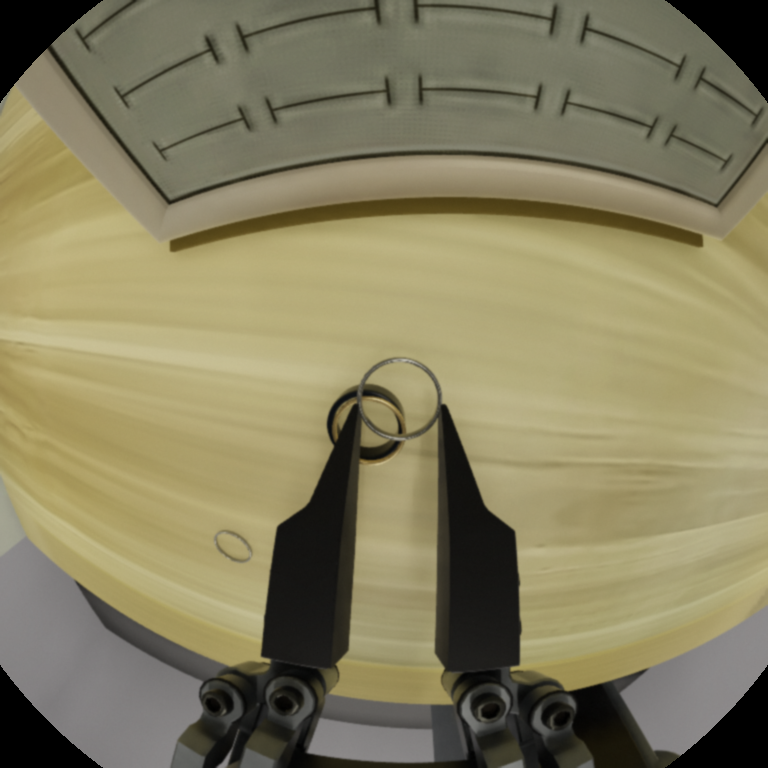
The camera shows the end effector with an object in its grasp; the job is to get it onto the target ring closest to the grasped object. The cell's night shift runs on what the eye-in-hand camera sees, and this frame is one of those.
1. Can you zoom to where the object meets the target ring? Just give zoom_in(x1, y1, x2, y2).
zoom_in(240, 210, 510, 480)
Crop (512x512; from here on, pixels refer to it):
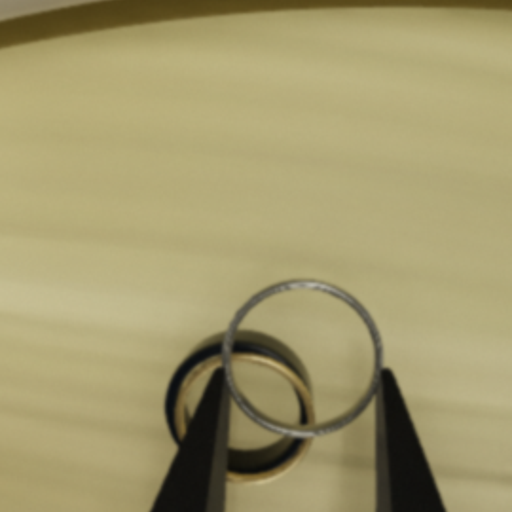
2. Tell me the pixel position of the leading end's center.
(302, 357)
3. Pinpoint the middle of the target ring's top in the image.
(243, 423)
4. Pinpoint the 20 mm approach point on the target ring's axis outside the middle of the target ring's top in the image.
(224, 488)
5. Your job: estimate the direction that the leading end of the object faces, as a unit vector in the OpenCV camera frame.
[0.06, -0.21, 0.98]
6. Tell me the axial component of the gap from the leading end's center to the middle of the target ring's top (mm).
7.3
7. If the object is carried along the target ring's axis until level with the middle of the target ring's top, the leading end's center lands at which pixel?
(304, 341)
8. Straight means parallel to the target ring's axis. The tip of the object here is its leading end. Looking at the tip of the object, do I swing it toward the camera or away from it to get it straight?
Toward
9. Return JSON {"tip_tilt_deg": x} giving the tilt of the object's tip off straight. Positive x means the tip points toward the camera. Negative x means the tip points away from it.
{"tip_tilt_deg": -3}
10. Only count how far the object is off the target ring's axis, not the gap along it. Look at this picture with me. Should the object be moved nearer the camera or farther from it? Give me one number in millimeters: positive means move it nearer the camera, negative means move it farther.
-14.4 mm
